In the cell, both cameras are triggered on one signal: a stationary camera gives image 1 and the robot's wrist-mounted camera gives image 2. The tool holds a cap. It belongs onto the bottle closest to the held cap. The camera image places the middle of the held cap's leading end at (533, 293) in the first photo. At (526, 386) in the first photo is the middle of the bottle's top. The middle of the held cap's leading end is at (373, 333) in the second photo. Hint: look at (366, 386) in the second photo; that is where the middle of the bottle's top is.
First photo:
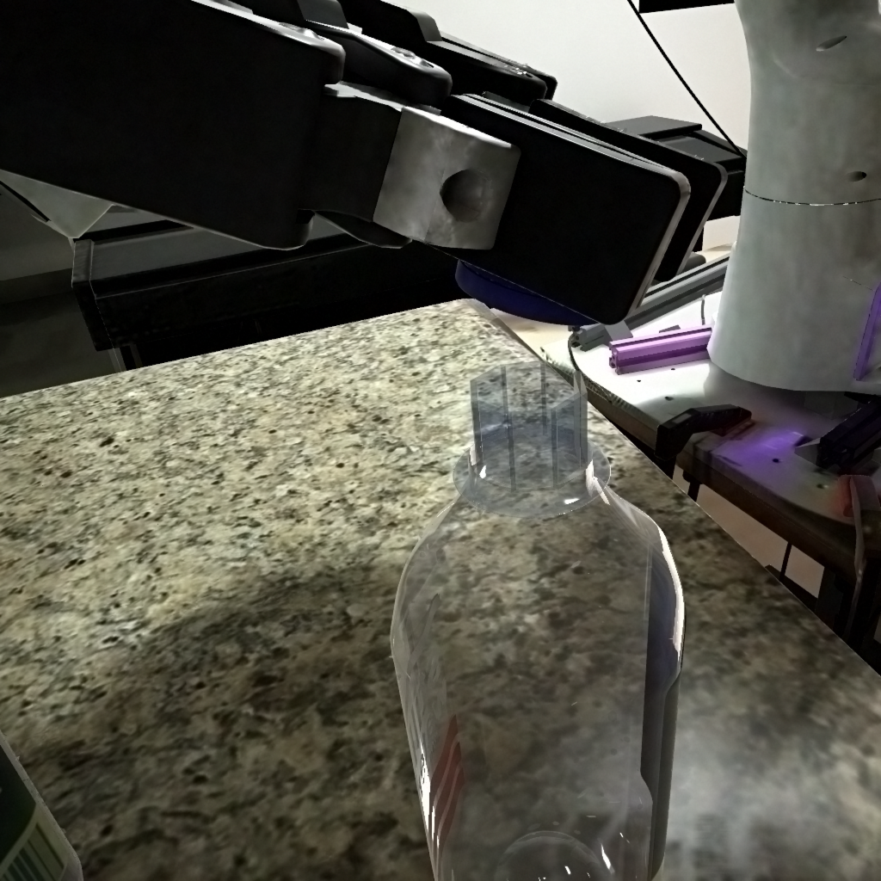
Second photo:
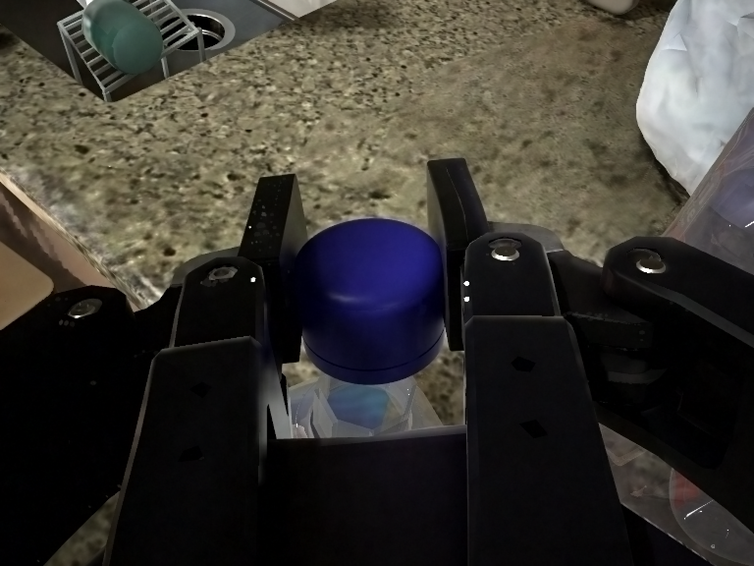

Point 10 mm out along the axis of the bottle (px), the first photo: (524, 339)
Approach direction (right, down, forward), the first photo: [0.10, 0.86, 0.51]
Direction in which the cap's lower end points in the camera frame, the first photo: [-0.19, 0.85, 0.49]
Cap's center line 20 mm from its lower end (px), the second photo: (367, 254)
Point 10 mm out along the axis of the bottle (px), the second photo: (370, 364)
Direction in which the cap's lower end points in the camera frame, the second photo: [0.06, 0.79, 0.61]
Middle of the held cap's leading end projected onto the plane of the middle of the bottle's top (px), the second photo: (366, 378)
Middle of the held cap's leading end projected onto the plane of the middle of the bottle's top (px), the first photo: (537, 387)

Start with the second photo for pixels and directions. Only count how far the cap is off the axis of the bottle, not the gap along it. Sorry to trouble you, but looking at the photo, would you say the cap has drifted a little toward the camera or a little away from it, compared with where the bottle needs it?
away

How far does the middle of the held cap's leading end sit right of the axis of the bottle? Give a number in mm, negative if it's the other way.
-0.5

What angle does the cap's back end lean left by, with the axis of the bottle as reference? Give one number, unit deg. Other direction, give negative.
+10.8

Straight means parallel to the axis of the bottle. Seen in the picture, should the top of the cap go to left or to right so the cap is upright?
right

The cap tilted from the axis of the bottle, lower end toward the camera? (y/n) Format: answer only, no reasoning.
Yes

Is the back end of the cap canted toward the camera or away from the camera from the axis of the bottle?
Away
